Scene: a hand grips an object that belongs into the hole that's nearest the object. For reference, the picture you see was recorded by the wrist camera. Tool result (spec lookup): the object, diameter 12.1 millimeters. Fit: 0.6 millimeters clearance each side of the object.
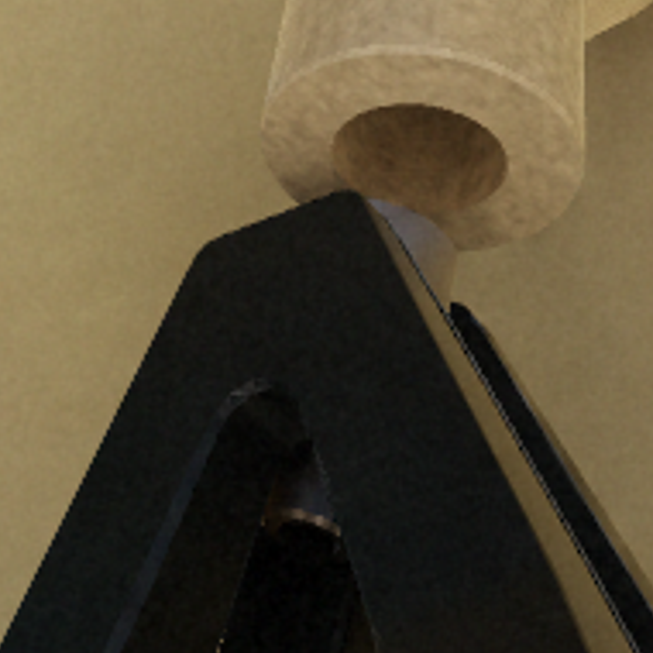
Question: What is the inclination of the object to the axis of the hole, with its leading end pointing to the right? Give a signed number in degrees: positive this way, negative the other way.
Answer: +6
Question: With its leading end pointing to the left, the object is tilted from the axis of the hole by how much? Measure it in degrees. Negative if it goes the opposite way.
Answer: -6
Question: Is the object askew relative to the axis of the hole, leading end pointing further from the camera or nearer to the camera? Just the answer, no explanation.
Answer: nearer
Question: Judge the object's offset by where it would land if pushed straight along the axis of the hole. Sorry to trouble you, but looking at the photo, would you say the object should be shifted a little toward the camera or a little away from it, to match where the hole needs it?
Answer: toward
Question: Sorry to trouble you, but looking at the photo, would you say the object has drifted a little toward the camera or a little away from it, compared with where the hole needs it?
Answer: away
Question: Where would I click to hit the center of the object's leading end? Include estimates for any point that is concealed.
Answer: (382, 236)
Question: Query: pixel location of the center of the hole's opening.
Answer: (418, 160)
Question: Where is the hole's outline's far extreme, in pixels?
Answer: (411, 211)
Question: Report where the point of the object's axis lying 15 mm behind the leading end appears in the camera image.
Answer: (337, 419)
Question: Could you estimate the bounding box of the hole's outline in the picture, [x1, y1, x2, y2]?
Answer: [330, 103, 507, 211]
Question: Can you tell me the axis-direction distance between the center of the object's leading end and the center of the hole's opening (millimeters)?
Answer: 2.7 mm
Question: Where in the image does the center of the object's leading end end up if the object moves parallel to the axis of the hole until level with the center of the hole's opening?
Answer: (386, 207)
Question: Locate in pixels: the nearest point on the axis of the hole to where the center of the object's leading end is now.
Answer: (415, 189)
